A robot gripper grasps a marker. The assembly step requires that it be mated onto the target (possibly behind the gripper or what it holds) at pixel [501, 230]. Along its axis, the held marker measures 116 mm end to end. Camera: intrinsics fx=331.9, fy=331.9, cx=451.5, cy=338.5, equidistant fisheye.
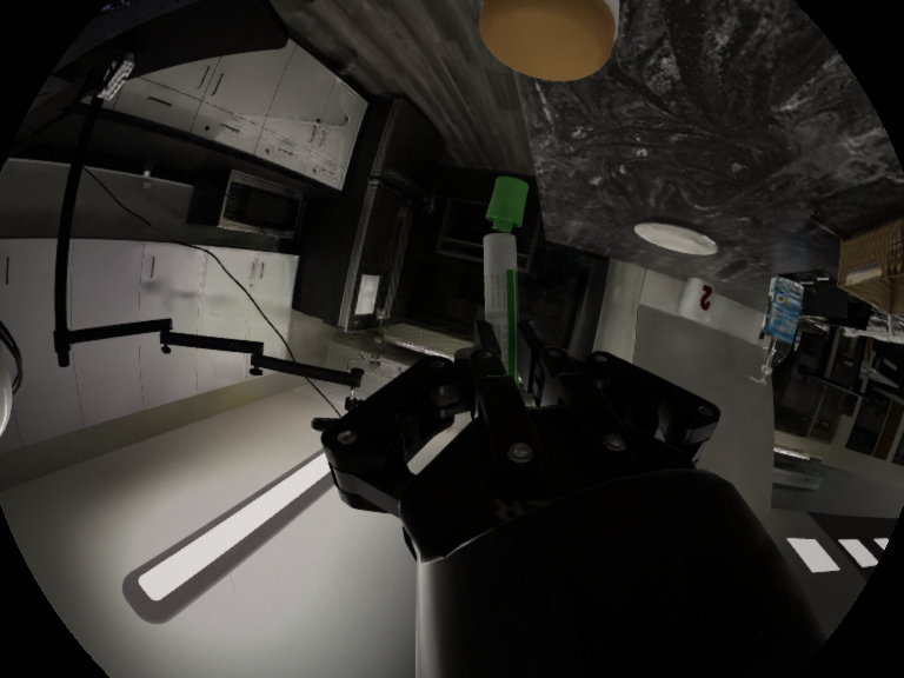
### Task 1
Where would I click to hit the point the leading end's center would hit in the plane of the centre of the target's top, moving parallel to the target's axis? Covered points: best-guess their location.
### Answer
(500, 232)
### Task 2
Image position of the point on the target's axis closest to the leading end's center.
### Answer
(500, 235)
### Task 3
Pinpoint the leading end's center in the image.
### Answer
(499, 236)
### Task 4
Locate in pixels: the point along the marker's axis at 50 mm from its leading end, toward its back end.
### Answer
(502, 332)
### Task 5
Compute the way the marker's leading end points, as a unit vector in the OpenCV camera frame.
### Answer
[-0.02, -1.00, -0.03]
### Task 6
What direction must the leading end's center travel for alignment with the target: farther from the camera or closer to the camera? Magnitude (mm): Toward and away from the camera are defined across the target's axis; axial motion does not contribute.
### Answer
Unclear from this view: somewhere between 14.0 mm closer and 2.0 mm farther. A closer look or another angle would help.
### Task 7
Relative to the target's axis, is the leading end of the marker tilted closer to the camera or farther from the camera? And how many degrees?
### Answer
Farther, 8°
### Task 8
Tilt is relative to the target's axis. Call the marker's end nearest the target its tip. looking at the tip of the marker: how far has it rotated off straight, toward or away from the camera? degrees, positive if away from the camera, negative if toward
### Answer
+8°
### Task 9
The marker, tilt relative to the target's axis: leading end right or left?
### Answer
Left
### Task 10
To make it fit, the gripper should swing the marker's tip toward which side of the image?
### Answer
Right
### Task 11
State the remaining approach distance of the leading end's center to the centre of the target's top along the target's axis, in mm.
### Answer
2.5 mm
